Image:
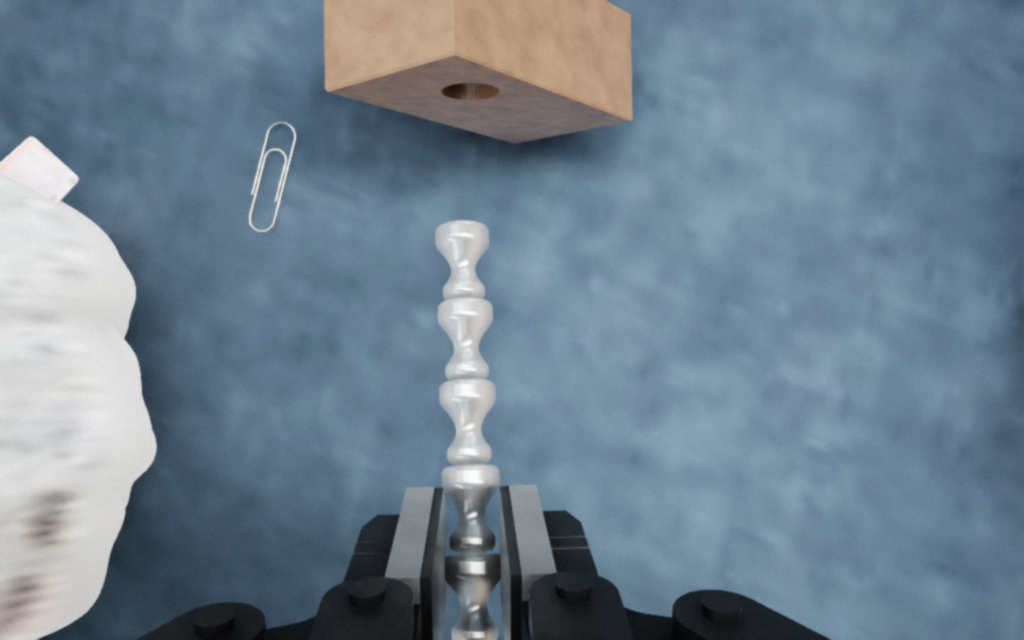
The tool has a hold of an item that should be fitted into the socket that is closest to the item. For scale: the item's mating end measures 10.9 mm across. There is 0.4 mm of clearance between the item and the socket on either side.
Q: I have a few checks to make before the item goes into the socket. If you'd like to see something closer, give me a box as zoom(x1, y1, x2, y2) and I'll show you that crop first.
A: zoom(300, 20, 720, 440)
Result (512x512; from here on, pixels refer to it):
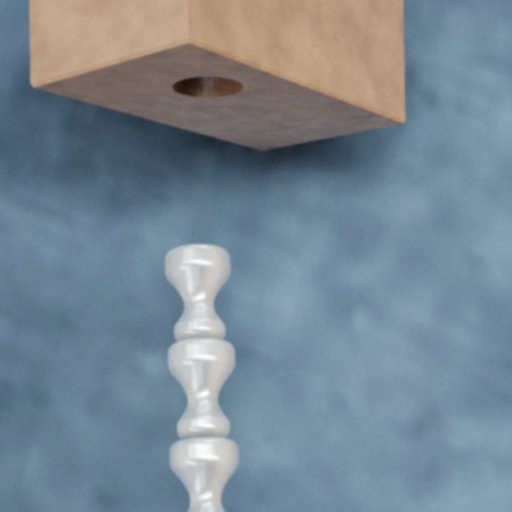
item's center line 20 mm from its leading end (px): (200, 369)
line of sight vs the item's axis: 69°

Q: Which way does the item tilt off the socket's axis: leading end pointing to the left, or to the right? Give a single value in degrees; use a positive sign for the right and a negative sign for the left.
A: -1

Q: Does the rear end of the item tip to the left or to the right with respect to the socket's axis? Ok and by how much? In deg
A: 1° right
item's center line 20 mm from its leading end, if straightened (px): (199, 373)
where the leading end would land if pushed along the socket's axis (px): (195, 95)

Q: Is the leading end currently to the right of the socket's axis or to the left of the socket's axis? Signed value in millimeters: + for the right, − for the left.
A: -2.1

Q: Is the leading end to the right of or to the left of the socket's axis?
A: left
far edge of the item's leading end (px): (197, 264)

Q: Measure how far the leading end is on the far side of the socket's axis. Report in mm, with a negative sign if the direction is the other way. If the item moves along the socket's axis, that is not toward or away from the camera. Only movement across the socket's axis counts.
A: 4.5

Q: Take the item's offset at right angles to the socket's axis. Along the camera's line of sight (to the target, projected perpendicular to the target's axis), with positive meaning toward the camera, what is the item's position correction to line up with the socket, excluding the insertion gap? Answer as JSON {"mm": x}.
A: {"mm": 4.5}

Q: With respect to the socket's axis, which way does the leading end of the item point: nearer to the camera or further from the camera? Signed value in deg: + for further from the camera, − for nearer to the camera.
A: 14
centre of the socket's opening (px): (207, 87)
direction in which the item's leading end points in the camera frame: [-0.04, -0.97, 0.25]
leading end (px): (197, 253)
